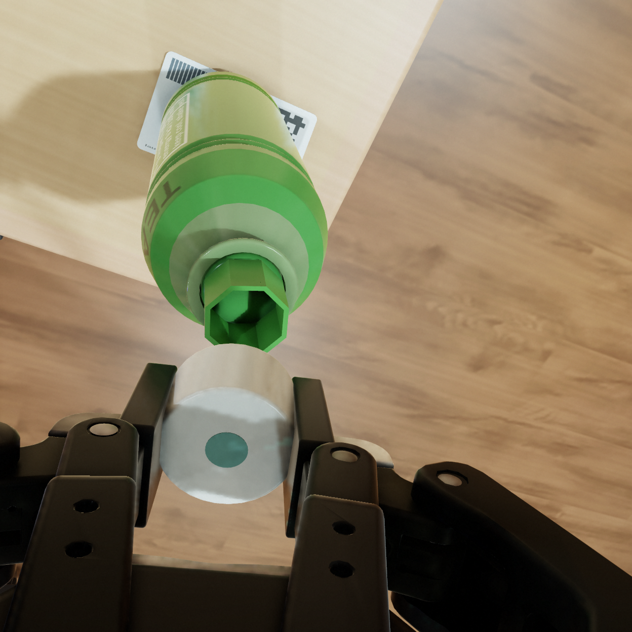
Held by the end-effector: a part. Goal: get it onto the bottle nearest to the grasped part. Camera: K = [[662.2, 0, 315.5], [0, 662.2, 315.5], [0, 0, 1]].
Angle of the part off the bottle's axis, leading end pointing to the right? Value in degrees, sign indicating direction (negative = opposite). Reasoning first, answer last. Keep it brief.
Leading end at (233, 397)
20 mm back along its center line: (226, 448)
If it were straight, that would be at (237, 454)
The difference has a component of 9.9 px to the left
At about 4.77 px/mm, that's 9.9 / 4.77 = 2.1 mm
Its rear end leans asin(2.1 / 20) = 6° that way, so its leading end points to the right
So: +6

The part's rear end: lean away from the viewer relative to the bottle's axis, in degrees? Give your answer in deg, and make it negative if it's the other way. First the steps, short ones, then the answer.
If it were straight, the part would be seen about 37° from end-on
It's seen about 32° from end-on
Its rear end leans 37 - 32 = 5° toward the viewer, so its leading end points away from the viewer
So: -5

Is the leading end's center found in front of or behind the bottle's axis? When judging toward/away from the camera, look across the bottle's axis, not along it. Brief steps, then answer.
Leading end at (233, 397), bottle at (246, 322)
Gap along the axis ≈ 30.9 mm
Pushed straight on, it lands at (228, 330)
Its miss has a component of 6.0 px away from the viewer
Scale that way ≈ 3.08 px/mm
Offset = 6.0 / 3.08 = 1.9 mm
So: Behind

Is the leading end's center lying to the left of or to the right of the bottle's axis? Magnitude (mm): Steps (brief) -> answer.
Leading end at (233, 397), bottle at (246, 322)
Gap along the axis ≈ 30.9 mm
Pushed straight on, it lands at (228, 330)
Its miss has a component of 19.2 px to the left
Scale that way ≈ 3.62 px/mm
Offset = 19.2 / 3.62 = 5.3 mm
So: Left, 5.3 mm
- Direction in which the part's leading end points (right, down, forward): [-0.05, -0.42, 0.91]
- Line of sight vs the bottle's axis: 31°
